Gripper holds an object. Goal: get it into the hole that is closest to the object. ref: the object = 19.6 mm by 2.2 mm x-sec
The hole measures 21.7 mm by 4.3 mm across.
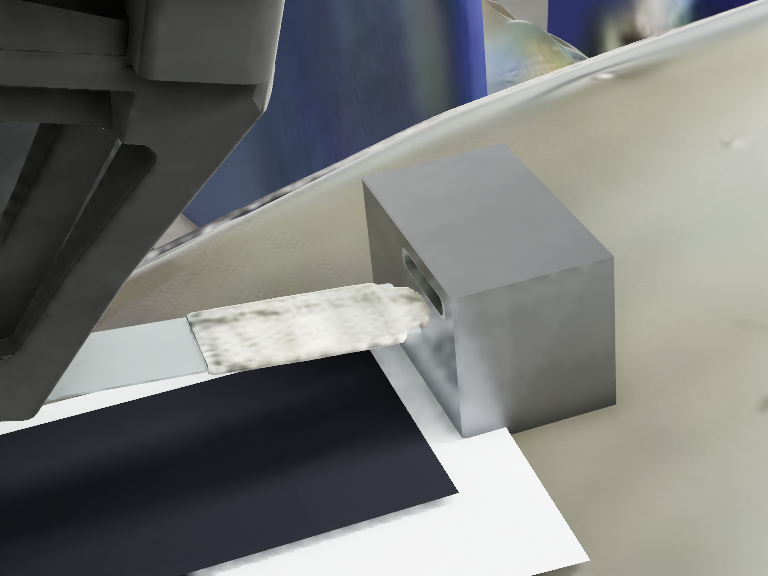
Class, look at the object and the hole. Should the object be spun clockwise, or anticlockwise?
anticlockwise

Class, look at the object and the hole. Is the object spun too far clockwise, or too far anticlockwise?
clockwise

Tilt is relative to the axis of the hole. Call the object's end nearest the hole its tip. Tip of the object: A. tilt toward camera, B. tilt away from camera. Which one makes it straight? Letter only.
A

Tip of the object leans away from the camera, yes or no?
Yes

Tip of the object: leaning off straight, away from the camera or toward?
Away

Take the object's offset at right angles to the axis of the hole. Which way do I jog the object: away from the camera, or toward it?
away

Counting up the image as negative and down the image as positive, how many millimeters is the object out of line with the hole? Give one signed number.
+4.3 mm

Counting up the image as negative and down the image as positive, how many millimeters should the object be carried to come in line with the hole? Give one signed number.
-4.3 mm

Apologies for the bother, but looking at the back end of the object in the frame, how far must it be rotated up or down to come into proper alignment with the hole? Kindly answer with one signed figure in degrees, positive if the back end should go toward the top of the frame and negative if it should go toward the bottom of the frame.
-5°
